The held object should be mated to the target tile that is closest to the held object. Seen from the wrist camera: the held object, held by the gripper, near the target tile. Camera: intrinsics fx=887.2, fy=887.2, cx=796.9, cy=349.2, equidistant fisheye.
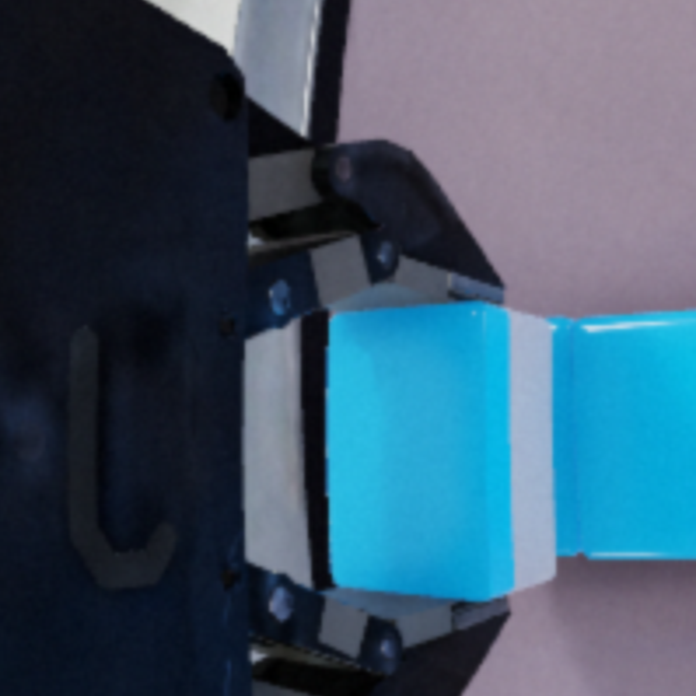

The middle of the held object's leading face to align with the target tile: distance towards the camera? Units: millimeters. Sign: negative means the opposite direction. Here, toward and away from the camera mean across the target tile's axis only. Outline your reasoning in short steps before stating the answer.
Leading end at (476, 449), target tile at (494, 438)
Gap along the axis ≈ 12.7 mm
Pushed straight on, it lands at (503, 447)
Its miss has a component of 7.9 px closer to the camera
Scale that way ≈ 4.09 px/mm
Offset = 7.9 / 4.09 = 1.9 mm
Answer: -1.9

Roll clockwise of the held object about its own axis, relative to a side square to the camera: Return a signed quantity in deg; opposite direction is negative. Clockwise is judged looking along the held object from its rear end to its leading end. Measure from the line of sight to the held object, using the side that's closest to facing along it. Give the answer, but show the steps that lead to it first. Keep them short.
Across its leading end, its midline runs from (476, 323) to (480, 575)
Square to the camera, that would run from (474, 323) to (483, 575)
So it's rolled about 1° clockwise
Answer: 1
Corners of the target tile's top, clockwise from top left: (422, 325), (569, 315), (577, 558), (428, 552)
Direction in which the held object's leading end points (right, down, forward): [0.19, 0.09, 0.98]
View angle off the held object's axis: 32°
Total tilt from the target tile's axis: 5°
